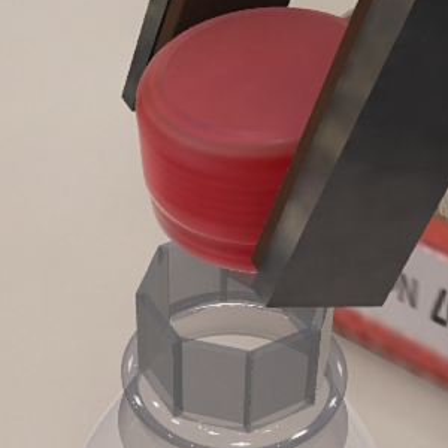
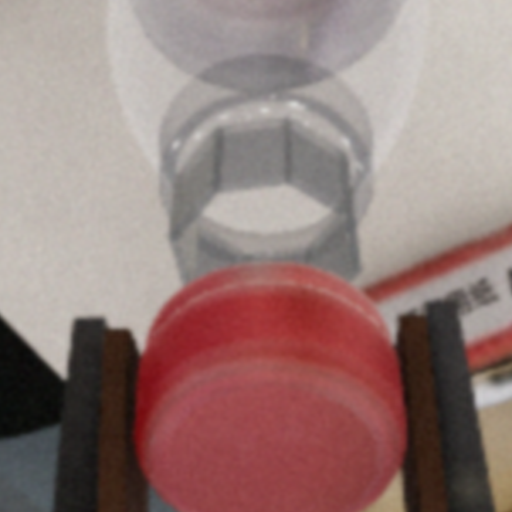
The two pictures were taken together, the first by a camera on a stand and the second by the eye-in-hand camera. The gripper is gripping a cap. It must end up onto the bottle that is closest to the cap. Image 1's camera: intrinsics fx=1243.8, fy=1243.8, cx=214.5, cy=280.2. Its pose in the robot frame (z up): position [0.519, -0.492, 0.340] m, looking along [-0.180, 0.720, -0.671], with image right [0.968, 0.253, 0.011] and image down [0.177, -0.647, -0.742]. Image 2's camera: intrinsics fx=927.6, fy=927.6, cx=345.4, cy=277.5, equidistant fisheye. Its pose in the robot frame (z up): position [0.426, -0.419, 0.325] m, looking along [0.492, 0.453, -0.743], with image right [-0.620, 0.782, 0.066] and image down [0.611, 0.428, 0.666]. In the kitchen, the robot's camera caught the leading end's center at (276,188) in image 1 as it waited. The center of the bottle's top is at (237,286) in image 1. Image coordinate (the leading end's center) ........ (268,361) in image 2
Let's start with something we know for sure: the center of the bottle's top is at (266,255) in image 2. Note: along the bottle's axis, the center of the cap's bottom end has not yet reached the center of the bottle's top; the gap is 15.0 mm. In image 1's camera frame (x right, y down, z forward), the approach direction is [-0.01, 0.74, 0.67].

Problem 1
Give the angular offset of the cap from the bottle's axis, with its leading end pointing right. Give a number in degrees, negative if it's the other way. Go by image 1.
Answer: 6
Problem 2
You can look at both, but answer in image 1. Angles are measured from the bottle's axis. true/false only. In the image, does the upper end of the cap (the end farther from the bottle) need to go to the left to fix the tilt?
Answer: false
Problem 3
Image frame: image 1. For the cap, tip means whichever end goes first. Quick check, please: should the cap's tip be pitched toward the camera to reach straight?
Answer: Yes
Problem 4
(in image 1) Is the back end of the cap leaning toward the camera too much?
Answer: Yes
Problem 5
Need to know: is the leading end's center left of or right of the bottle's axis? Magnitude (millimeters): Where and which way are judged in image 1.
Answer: Right, 4.4 mm
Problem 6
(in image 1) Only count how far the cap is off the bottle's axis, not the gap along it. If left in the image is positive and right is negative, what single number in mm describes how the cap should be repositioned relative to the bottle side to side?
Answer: +4.4 mm
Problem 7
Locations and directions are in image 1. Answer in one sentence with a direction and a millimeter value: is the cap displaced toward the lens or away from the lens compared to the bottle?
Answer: It is displaced 2.2 mm away from the lens.
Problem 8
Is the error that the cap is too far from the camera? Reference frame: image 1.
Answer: Yes
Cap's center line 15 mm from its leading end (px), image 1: (268,91)
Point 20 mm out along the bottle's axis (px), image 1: (241,166)
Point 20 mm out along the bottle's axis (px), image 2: (266,363)
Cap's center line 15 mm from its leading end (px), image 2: (270,445)
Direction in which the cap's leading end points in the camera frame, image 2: [-0.08, -0.58, 0.81]
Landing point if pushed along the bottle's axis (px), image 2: (268,282)
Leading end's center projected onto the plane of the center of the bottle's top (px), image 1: (271,277)
